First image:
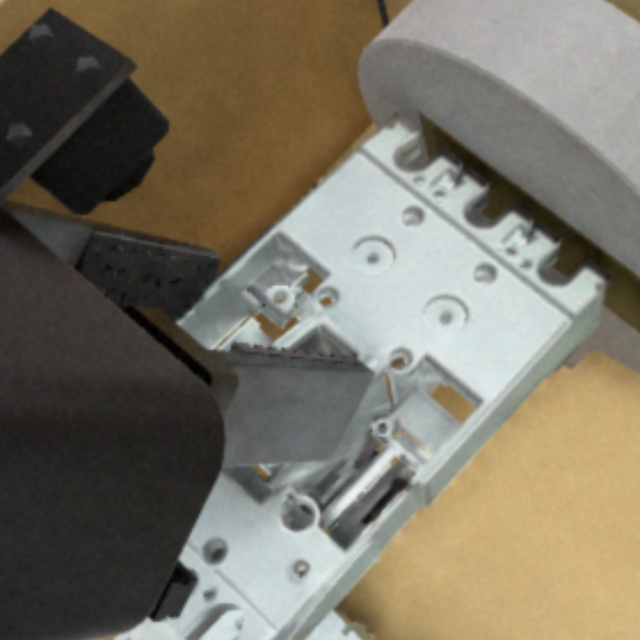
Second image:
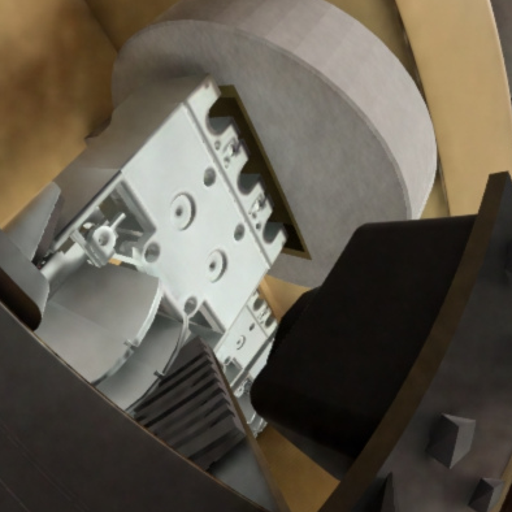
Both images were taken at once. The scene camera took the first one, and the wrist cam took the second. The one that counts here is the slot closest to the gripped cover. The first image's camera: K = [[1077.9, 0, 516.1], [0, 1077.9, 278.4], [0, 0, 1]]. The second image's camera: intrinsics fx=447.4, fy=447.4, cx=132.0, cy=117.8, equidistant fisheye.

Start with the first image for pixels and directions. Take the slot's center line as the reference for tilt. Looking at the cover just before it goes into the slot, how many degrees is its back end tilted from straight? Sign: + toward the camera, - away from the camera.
+5.8°
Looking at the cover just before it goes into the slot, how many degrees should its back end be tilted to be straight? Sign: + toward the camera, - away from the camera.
-5.8°
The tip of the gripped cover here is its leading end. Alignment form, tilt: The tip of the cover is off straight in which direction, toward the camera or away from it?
The tip is off straight by 5.8° away from the camera.
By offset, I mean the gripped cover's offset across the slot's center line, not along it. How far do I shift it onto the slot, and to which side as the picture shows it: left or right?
10.9 mm to the right
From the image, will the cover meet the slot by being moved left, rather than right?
No
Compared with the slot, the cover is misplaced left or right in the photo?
Left
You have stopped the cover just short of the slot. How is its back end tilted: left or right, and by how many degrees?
Left, 2.2°
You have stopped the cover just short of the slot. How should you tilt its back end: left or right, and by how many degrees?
Right, 2.2°
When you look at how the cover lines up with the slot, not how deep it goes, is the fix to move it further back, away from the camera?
No
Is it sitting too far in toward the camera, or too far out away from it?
Too far out away from it
